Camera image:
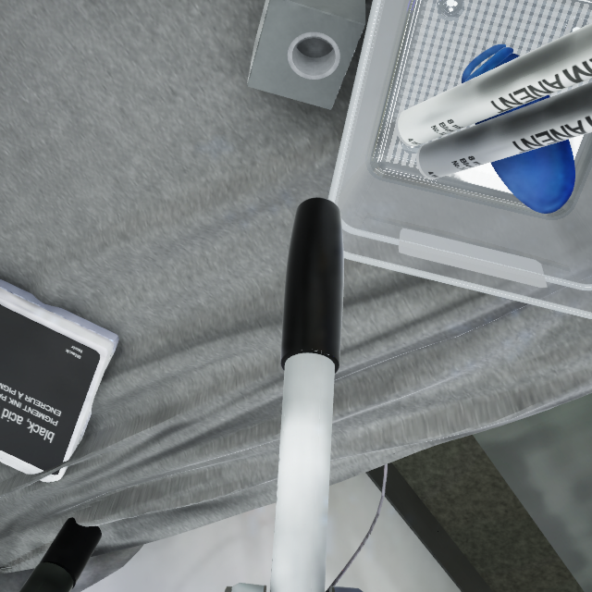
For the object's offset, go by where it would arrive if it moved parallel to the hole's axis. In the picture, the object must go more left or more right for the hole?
More left
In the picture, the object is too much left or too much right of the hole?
Too much right
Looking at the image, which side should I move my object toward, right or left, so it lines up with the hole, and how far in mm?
Left, 5 mm
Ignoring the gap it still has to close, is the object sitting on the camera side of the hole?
Yes
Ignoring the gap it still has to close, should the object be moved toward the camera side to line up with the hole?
No
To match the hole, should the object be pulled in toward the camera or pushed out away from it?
Pushed out
